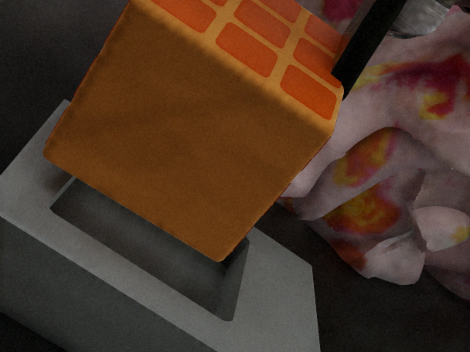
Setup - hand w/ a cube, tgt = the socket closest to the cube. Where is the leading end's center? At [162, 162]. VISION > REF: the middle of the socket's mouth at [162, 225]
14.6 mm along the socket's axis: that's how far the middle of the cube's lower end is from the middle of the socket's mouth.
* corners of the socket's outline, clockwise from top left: [94, 134], [248, 237], [243, 333], [47, 208]
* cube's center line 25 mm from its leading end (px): [207, 105]
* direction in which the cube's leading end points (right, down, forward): [-0.58, 0.65, 0.48]
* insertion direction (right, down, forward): [-0.61, 0.75, 0.25]
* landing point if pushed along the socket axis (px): [134, 198]
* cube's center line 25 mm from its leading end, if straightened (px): [212, 97]
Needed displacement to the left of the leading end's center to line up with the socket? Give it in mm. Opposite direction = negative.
-11
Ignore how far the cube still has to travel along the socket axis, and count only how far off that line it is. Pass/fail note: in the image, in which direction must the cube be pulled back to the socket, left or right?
Right
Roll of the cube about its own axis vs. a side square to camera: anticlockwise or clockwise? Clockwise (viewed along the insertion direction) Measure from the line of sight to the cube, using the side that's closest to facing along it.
anticlockwise
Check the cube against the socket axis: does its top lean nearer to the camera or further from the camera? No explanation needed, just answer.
nearer
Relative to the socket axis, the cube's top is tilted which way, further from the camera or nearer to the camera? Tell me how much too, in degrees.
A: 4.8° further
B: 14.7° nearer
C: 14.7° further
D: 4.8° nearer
B
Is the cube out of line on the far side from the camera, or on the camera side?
On the far side from the camera, 3 mm.
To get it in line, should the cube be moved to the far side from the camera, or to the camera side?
To the camera side, 3 mm.
